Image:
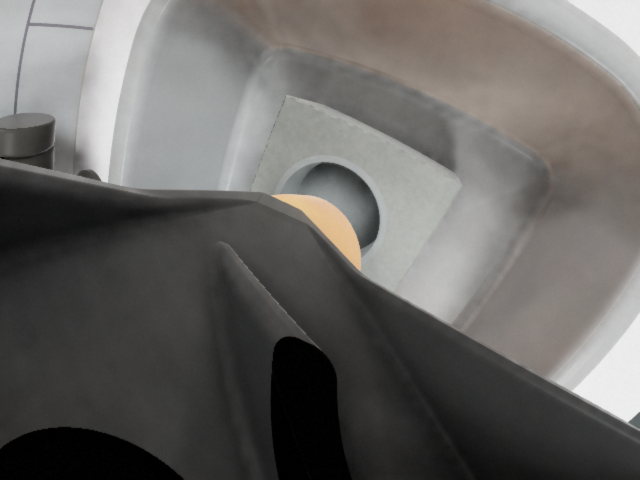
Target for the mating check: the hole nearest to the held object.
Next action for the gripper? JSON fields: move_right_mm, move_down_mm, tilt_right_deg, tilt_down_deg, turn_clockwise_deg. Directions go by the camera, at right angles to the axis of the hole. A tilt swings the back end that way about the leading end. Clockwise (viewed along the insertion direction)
{"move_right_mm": 0.3, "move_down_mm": -8.1, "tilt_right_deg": 4, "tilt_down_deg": 11, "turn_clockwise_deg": 0}
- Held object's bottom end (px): (304, 256)
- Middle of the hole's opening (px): (325, 217)
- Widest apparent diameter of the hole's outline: 108 px
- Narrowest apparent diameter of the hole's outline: 98 px
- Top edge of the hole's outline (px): (325, 161)
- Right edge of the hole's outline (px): (379, 222)
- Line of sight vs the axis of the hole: 25 degrees
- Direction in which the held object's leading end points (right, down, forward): [0.43, -0.11, 0.89]
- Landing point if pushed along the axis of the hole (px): (324, 238)
